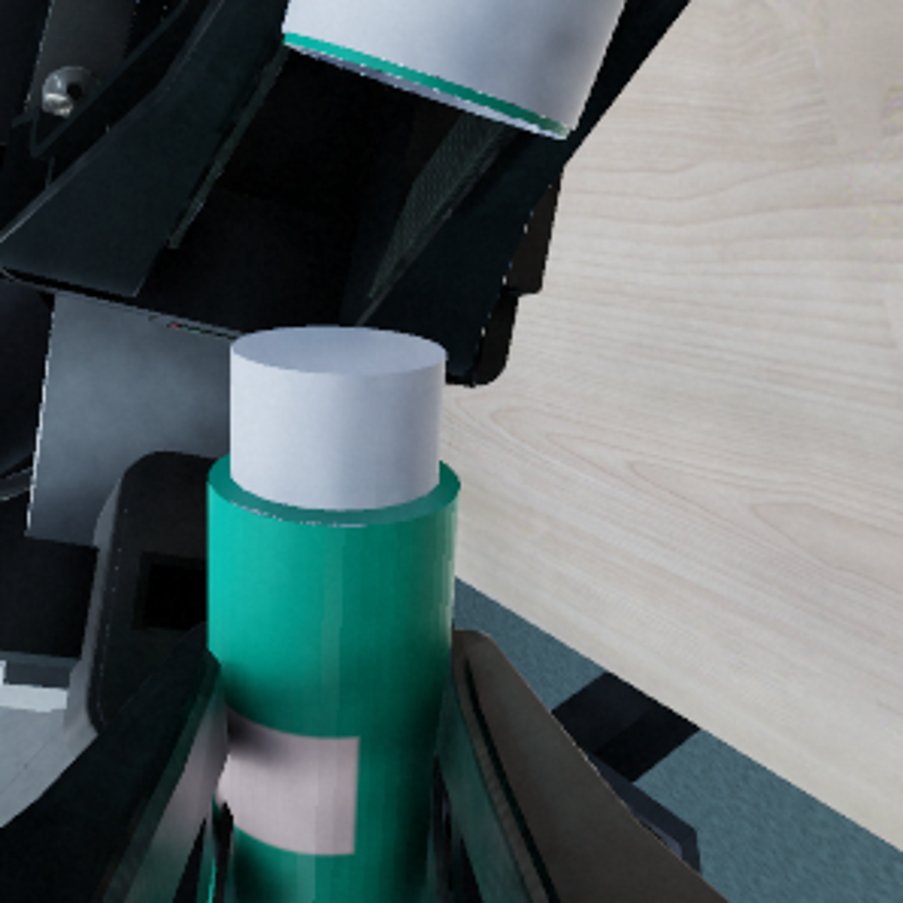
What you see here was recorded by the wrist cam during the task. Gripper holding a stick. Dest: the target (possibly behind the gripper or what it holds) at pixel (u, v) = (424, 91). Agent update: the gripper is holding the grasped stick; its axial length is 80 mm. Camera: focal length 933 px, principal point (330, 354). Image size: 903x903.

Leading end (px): (339, 348)
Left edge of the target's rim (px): (299, 49)
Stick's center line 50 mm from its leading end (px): (322, 812)
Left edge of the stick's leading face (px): (232, 342)
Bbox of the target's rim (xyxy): [299, 48, 548, 134]
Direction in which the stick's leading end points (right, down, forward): [0.03, -0.97, -0.23]
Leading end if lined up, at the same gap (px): (332, 359)
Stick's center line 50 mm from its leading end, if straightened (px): (191, 778)

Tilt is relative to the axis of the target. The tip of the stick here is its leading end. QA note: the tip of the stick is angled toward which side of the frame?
Left

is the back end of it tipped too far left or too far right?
right

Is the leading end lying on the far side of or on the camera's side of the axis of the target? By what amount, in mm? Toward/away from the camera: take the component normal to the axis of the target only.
Hard to tell from this view: somewhere between 2.0 mm to the camera's side and 28.0 mm to the far side. I'd look again from closer, or from another side.

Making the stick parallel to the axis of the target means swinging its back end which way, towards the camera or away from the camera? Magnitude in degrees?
Away, 1°
